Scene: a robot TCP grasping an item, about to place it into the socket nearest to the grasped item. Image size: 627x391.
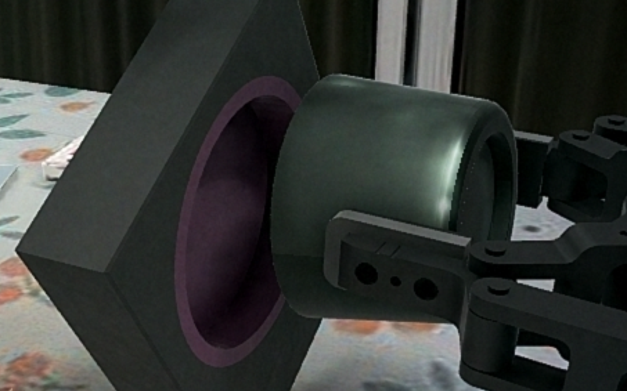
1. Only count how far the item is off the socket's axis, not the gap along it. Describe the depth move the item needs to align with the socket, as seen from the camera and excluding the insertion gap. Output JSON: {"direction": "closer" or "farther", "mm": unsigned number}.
{"direction": "closer", "mm": 22.3}

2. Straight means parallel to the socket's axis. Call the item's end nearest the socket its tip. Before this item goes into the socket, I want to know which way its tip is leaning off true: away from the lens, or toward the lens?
Away from the lens

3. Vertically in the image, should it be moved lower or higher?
Lower

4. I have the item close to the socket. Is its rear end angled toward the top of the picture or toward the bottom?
Top
